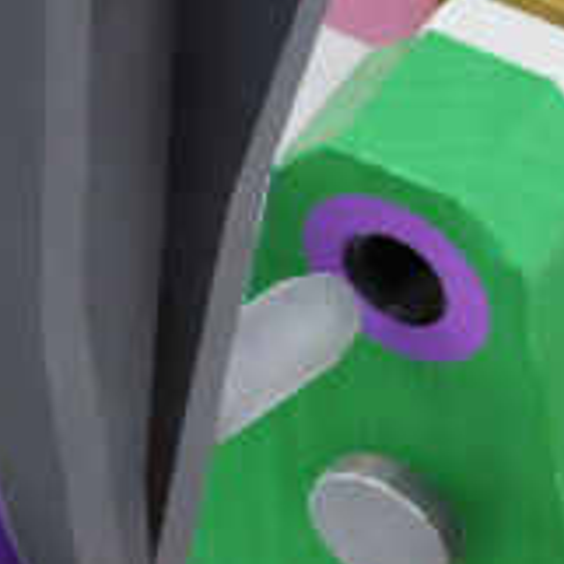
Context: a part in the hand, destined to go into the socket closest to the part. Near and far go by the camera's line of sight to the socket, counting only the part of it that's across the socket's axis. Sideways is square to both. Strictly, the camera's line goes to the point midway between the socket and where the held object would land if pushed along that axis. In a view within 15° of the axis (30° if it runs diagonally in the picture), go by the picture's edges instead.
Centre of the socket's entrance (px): x=395, y=278
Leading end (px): x=332, y=306
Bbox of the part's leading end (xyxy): [298, 268, 366, 343]
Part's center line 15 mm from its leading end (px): x=230, y=374
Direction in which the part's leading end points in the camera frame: [0.51, -0.34, 0.79]
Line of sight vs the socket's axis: 55°
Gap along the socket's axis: 8 mm
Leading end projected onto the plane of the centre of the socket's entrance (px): x=381, y=243
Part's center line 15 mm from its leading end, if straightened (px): x=238, y=427

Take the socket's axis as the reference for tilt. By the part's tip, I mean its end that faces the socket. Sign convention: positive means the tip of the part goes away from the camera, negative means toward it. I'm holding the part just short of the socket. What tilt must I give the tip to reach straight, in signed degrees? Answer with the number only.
-16

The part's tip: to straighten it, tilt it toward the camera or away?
Toward, by 16°.

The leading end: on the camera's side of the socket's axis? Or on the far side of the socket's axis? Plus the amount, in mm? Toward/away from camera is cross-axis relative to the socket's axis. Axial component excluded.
Camera's side, 3 mm

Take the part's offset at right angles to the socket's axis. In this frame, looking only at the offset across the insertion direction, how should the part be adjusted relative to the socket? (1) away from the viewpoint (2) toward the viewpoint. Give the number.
1

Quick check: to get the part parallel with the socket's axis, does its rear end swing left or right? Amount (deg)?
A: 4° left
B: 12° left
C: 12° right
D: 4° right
C

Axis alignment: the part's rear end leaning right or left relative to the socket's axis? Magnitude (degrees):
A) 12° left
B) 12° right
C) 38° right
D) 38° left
A
